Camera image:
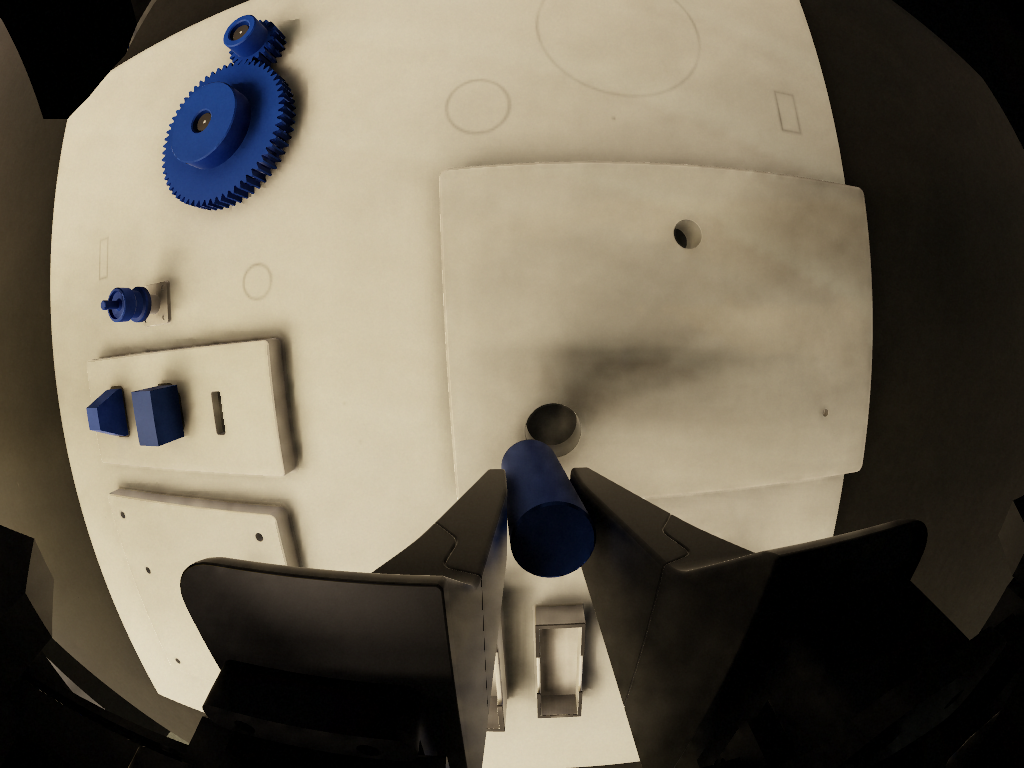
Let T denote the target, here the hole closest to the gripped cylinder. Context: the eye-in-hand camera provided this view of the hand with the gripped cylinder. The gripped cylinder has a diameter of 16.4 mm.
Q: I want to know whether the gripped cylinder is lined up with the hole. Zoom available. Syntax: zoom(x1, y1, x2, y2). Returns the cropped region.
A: zoom(390, 350, 620, 580)
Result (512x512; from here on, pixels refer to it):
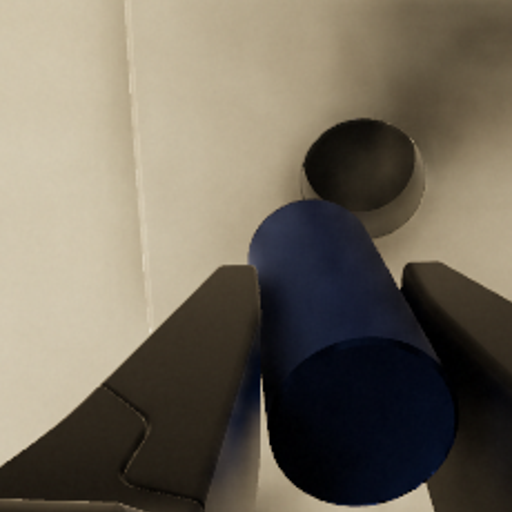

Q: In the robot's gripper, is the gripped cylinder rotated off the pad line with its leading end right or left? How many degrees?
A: left, 1°

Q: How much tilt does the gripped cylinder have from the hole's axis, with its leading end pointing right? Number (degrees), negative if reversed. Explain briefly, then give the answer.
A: Leading end at (310, 258)
30 mm back along its center line: (338, 344)
If it were straight, that would be at (308, 351)
The difference has a component of 30.1 px right
At about 9.82 px/mm, that's 30.1 / 9.82 = 3.1 mm
Its tail end leans asin(3.1 / 30) = 6° that way, so its leading end points left
Final answer: -6

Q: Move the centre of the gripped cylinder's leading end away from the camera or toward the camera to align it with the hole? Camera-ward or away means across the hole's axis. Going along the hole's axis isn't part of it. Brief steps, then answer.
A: Leading end at (310, 258), hole at (363, 180)
Gap along the axis ≈ 7.3 mm
Pushed straight in, it lands at (310, 241)
Its miss has a component of 57.5 px away from the camera
Scale that way ≈ 7.04 px/mm
Offset = 57.5 / 7.04 = 8.2 mm
Final answer: toward

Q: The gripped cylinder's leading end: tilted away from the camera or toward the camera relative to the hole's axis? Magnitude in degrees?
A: away, 1°
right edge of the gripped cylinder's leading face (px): (372, 252)
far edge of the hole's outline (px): (367, 239)
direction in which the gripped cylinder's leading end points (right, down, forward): [-0.06, -0.12, 0.99]
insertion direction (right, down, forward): [0.04, -0.14, 0.99]
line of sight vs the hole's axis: 14°
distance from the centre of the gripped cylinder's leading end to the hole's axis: 11.3 mm
